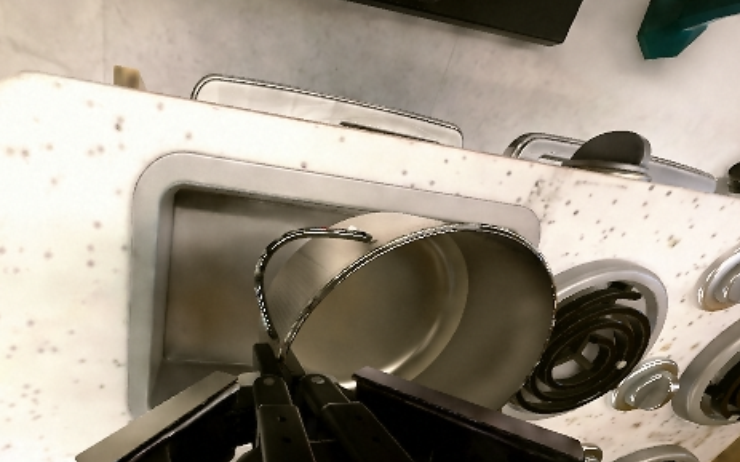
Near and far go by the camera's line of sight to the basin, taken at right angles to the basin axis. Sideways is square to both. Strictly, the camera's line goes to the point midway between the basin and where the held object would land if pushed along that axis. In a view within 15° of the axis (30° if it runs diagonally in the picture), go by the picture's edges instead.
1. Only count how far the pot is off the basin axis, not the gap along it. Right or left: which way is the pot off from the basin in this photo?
It's off to the right.
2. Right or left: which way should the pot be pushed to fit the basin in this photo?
It should be pushed to the left.
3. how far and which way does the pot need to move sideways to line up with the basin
22.3 mm left
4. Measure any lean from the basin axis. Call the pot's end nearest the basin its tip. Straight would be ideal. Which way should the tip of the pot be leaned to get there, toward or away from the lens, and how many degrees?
Away from the lens, 2°
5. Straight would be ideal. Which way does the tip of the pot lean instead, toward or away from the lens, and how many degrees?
Toward the lens, 2°
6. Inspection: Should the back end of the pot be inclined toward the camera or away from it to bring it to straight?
The back end should be inclined 2° toward the camera.
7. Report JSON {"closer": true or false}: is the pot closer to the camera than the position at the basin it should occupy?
{"closer": true}
